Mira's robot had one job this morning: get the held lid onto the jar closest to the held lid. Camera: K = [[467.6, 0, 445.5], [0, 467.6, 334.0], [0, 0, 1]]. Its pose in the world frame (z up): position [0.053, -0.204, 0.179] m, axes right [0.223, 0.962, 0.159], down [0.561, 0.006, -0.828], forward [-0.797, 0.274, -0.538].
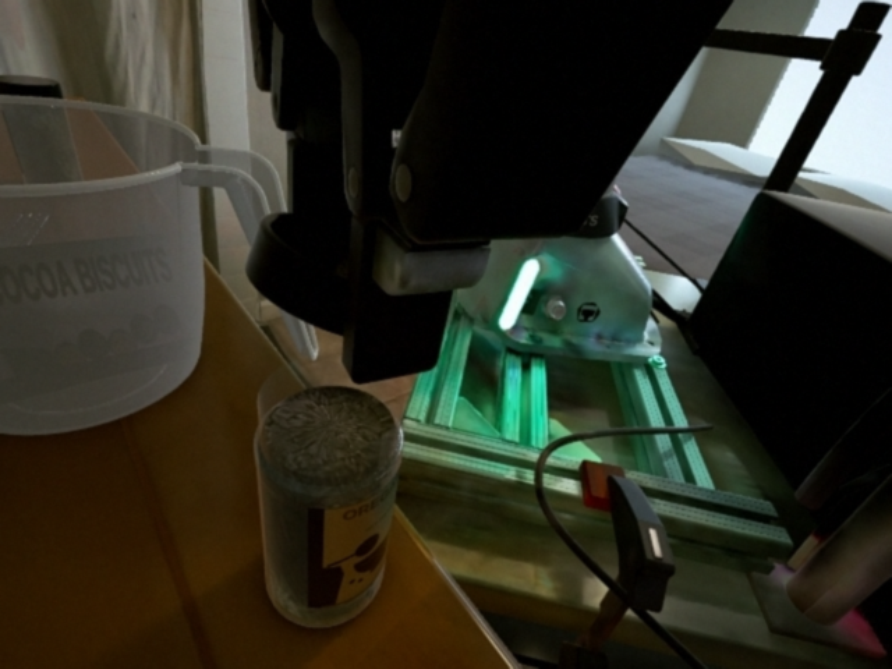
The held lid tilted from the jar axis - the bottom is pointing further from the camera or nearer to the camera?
nearer
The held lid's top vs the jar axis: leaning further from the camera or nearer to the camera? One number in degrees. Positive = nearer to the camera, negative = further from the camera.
-7
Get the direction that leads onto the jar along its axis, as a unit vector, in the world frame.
[0.00, 0.00, -1.00]
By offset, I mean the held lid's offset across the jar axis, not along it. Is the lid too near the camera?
No
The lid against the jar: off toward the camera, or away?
away
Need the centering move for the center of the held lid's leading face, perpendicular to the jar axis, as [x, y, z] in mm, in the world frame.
[4.9, -0.1, 0.0]
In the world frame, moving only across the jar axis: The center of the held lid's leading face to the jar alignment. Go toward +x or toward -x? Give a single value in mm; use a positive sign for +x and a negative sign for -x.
5
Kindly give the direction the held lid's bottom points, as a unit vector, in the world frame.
[0.11, -0.32, -0.94]
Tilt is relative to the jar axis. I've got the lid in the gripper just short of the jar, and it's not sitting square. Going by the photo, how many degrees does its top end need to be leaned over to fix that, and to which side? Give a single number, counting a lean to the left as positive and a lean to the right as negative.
18°
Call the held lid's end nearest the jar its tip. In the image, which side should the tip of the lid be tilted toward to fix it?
Right
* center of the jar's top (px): (332, 426)
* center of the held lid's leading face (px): (336, 295)
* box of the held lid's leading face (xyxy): [244, 253, 416, 344]
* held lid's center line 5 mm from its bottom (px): (343, 278)
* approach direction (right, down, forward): [-0.16, 0.83, 0.54]
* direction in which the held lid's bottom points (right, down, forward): [-0.43, 0.84, 0.34]
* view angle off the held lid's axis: 69°
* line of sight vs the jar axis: 45°
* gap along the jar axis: 42 mm
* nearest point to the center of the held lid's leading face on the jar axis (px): (336, 305)
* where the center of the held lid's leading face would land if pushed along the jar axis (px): (331, 414)
